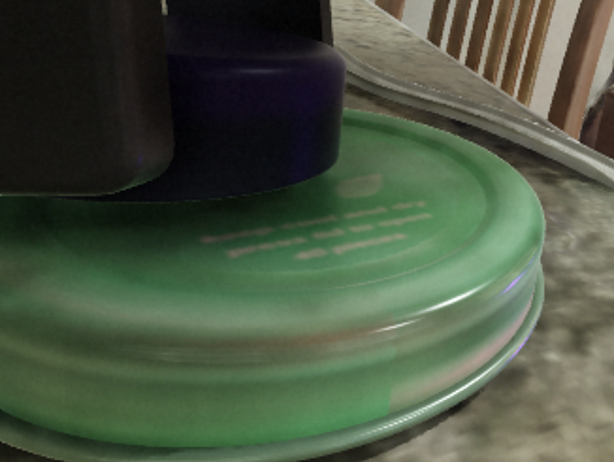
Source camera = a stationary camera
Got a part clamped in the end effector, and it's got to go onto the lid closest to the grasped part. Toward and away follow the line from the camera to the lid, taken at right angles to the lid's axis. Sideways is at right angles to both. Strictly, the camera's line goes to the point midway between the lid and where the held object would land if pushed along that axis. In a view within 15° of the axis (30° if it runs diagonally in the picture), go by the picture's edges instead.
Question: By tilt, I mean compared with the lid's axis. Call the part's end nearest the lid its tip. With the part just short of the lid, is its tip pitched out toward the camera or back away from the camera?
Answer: Out toward the camera
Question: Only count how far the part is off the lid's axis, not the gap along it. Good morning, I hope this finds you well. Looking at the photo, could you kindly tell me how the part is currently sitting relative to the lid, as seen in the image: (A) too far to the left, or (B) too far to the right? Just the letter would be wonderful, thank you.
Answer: A
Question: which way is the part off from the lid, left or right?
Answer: left
